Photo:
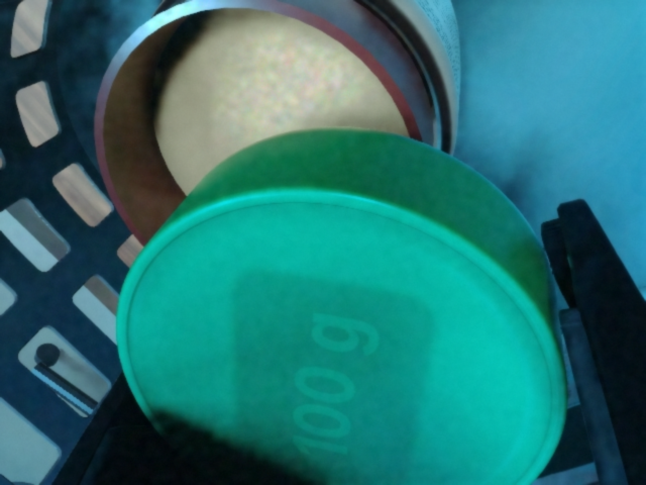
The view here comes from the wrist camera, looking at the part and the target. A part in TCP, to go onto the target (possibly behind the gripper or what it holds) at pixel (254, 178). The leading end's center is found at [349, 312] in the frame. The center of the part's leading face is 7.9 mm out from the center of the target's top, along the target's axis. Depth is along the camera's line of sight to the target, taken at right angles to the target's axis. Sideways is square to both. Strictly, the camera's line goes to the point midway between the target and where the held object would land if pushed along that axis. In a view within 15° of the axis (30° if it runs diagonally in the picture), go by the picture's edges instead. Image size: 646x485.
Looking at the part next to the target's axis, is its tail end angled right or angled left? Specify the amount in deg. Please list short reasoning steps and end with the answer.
Leading end at [349, 312]
10 mm back along its center line: [337, 350]
If it were straight, that would be at [338, 351]
The difference has a component of 1.4 px left
At about 6.23 px/mm, that's 1.4 / 6.23 = 0.2 mm
Its tail end leans asin(0.2 / 10) = 1° that way, so its leading end points right
=> 1° left

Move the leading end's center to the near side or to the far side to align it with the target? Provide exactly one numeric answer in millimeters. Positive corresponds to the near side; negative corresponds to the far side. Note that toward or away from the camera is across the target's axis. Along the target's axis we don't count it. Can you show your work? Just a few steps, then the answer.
Leading end at [349, 312], target at [254, 178]
Gap along the axis ≈ 7.9 mm
Pushed straight on, it lands at [356, 285]
Its miss has a component of 55.5 px to the far side
Scale that way ≈ 4.6 px/mm
Offset = 55.5 / 4.6 = 12.1 mm
=> 12.1

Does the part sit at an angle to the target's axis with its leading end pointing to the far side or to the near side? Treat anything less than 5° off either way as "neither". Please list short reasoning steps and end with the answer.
If it were straight, the part would be seen about 41° from end-on
It's seen about 39° from end-on
Its tail end leans 41 - 39 = 2° to the near side, so its leading end points to the far side
=> neither
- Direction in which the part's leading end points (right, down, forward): [0.22, -0.50, 0.83]
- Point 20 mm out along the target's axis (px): [211, 240]
